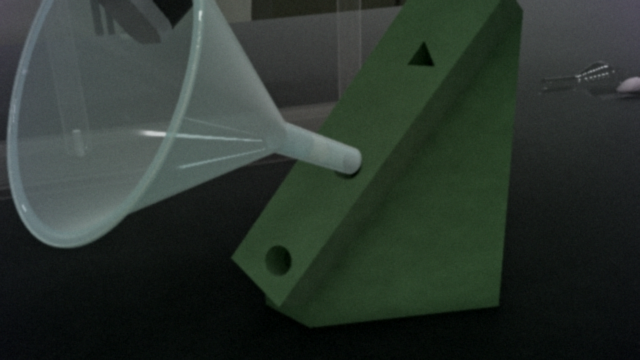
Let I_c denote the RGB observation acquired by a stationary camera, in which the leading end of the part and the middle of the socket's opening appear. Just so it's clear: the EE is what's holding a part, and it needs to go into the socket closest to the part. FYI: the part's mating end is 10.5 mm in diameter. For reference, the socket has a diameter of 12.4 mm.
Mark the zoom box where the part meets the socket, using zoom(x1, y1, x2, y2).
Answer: zoom(280, 90, 410, 220)
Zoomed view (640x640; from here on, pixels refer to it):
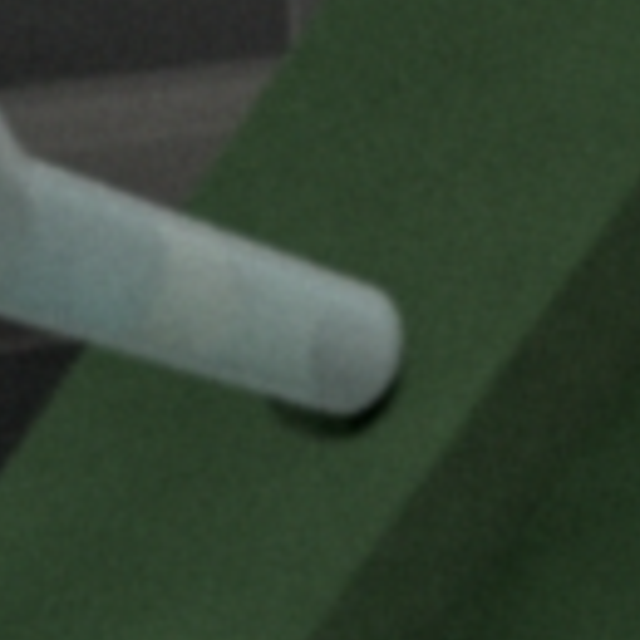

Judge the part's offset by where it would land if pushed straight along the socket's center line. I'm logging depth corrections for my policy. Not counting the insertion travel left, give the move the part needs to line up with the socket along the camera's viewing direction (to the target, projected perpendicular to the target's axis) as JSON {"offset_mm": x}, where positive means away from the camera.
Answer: {"offset_mm": 3.1}

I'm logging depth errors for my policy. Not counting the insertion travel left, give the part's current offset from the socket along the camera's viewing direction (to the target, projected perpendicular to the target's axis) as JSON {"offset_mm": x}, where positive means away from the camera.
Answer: {"offset_mm": -3.1}

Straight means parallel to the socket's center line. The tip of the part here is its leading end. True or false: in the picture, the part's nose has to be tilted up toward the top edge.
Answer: True

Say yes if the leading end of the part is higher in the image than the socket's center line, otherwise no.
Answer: yes

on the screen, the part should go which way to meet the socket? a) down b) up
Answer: a

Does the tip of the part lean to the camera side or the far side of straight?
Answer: It leans to the camera side, by 15°.

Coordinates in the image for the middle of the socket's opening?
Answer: (328, 363)

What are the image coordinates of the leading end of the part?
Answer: (349, 349)

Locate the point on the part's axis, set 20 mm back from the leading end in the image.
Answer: (176, 291)

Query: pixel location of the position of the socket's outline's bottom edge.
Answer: (313, 441)

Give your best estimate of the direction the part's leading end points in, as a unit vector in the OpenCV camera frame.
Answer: [0.66, 0.19, 0.73]

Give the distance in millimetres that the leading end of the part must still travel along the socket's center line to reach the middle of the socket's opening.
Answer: 3.2 mm

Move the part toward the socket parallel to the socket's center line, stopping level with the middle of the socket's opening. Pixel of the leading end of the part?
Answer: (366, 353)

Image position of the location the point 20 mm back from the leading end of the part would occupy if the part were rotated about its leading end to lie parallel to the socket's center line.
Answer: (227, 324)
